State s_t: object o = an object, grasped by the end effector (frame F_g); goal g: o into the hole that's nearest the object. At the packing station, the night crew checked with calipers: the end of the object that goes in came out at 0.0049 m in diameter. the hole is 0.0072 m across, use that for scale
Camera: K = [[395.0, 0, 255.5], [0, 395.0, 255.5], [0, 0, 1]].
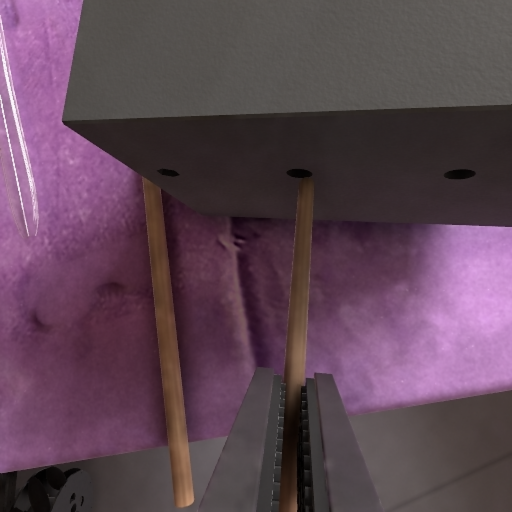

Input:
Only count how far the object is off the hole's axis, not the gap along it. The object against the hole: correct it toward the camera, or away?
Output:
away
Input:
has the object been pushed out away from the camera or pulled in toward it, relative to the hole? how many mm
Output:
pulled in toward the camera, 1.9 mm
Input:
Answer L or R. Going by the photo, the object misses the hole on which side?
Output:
R
